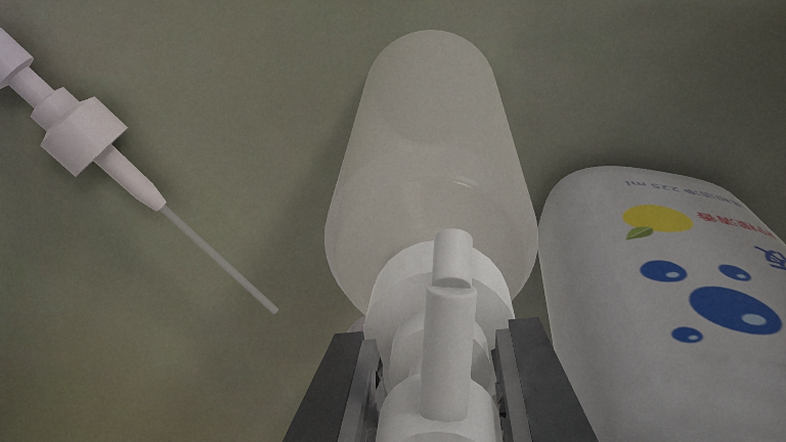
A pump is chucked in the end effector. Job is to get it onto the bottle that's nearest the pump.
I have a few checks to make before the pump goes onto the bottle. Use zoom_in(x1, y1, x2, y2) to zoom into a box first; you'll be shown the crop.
zoom_in(240, 82, 600, 442)
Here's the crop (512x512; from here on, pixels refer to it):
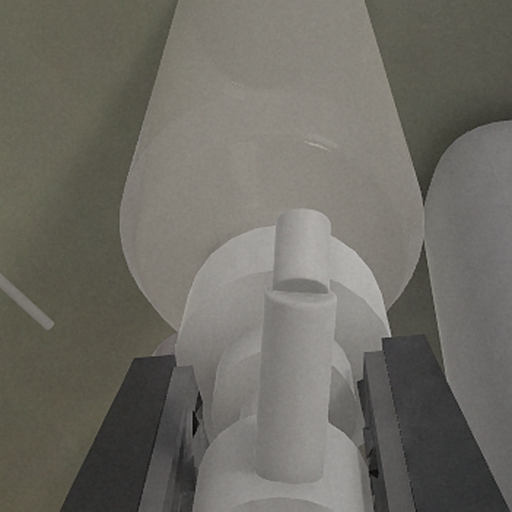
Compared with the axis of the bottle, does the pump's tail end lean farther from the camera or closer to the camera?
Closer
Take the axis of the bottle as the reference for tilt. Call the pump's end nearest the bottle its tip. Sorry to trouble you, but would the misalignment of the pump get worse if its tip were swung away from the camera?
Yes
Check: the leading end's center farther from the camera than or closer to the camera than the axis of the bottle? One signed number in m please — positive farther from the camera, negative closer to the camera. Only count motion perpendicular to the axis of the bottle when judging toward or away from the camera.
-0.0017
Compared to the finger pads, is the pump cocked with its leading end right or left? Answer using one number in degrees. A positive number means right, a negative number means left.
-1
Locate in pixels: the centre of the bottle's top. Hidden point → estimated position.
(270, 277)
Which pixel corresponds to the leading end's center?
(284, 317)
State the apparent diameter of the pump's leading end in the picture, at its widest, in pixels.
198
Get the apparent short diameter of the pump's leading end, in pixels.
183
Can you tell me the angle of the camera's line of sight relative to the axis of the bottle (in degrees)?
32
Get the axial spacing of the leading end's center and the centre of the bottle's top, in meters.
0.0121
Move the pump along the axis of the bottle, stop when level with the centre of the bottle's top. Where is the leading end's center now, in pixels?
(283, 266)
